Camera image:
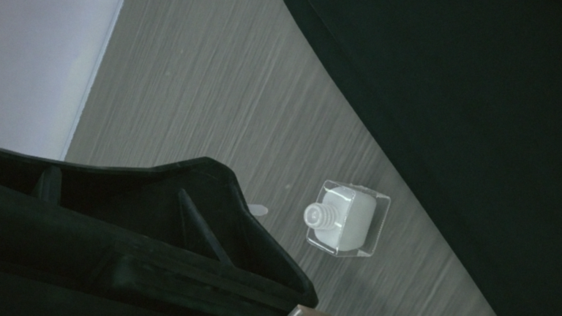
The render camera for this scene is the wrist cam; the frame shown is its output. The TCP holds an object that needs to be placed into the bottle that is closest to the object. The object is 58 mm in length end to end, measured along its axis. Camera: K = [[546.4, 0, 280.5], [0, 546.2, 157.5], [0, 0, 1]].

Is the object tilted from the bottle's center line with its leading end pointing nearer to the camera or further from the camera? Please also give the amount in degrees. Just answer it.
further, 3 deg

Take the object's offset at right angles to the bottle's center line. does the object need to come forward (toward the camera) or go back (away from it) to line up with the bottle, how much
back, 3.1 mm

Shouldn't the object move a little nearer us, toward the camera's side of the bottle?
No
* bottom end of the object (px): x=265, y=210
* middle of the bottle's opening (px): x=312, y=215
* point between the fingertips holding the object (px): x=164, y=181
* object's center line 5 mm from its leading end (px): x=257, y=210
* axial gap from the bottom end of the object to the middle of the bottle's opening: 32.6 mm
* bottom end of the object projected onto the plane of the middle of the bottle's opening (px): x=317, y=215
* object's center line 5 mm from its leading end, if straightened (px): x=256, y=209
